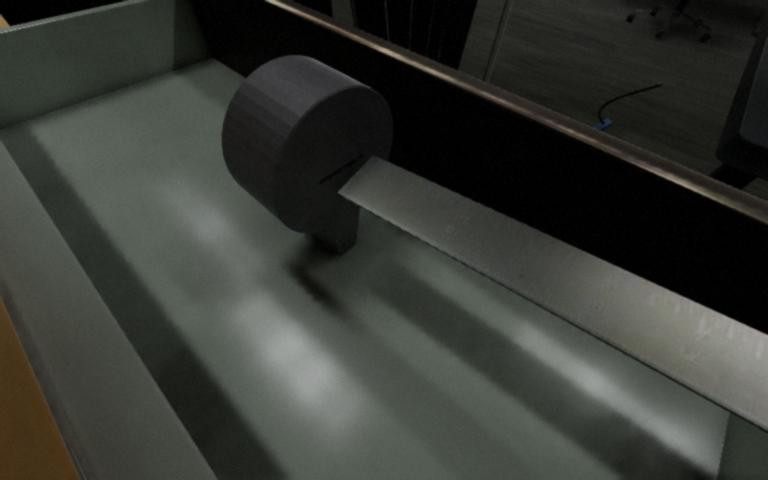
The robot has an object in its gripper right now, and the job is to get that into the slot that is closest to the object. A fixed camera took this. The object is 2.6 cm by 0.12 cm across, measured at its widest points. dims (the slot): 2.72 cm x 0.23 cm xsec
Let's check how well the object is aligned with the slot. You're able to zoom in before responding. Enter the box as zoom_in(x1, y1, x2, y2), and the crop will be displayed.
zoom_in(280, 80, 630, 430)
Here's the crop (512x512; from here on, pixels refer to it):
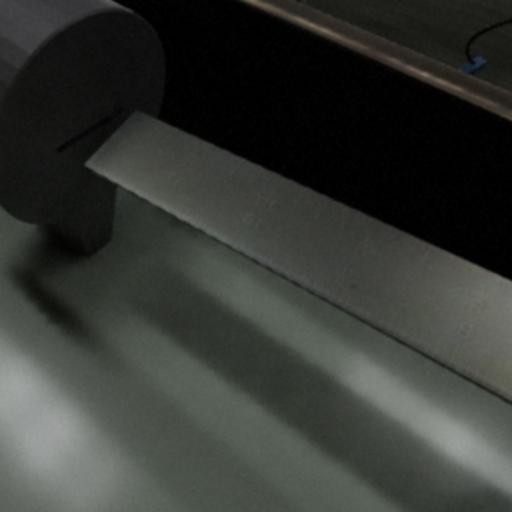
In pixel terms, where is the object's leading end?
(110, 137)
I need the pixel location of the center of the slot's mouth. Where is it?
(90, 130)
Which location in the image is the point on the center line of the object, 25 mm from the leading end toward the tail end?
(177, 170)
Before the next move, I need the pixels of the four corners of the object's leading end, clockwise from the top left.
(136, 109), (136, 111), (83, 167), (82, 165)
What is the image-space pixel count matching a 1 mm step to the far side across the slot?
1.9
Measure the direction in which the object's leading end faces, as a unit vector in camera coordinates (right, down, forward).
[-0.79, -0.46, 0.40]
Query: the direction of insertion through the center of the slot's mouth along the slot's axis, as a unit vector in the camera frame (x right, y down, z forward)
[-0.74, -0.56, 0.38]
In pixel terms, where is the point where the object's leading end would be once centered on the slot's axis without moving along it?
(109, 143)
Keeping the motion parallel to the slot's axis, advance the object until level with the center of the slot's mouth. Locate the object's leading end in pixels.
(91, 124)
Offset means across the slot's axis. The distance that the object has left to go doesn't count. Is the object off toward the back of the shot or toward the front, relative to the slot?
Toward the front
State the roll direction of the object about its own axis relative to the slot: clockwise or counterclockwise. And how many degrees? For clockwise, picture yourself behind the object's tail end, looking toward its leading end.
11° counterclockwise
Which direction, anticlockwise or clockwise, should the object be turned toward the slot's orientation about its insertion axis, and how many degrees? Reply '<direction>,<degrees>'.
clockwise,11
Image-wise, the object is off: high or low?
High
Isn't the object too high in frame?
Yes
